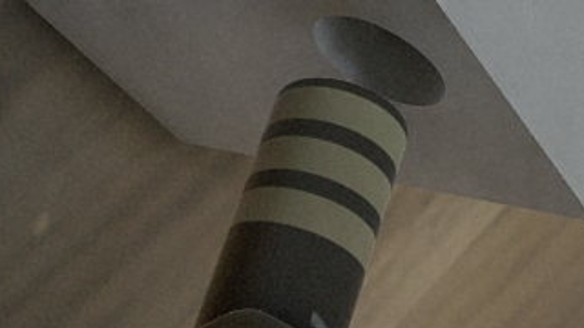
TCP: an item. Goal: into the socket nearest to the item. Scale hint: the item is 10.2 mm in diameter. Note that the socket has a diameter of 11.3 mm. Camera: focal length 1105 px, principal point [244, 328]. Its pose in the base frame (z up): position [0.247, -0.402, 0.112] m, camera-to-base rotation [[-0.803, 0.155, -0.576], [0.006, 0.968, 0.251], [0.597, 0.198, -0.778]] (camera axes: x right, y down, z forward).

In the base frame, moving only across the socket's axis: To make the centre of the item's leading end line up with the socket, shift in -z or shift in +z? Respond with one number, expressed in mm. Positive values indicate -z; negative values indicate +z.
+1.5

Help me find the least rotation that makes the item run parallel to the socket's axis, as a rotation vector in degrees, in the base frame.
[-10, 8, -2]

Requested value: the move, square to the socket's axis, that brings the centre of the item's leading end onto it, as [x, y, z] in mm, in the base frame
[-1.4, 1.1, -1.5]

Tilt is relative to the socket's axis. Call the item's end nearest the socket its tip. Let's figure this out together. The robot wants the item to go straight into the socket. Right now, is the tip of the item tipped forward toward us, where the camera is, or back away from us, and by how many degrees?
Back away from us, 9 degrees.

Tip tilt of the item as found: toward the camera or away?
As found, the tip is tilted 9° away from the camera.

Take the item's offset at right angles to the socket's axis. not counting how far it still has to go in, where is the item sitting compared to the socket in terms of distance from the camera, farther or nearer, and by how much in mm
nearer, 2.3 mm

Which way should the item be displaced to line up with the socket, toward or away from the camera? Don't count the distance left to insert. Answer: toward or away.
away

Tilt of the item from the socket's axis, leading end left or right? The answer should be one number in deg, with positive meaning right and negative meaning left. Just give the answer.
-10

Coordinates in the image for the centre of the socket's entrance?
[378, 62]

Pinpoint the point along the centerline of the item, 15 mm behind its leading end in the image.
[286, 283]

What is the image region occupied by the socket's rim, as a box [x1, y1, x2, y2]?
[313, 15, 445, 105]

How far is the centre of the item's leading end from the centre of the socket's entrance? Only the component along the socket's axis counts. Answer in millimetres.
5.0 mm

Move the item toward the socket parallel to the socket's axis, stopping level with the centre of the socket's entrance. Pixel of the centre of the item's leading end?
[378, 47]
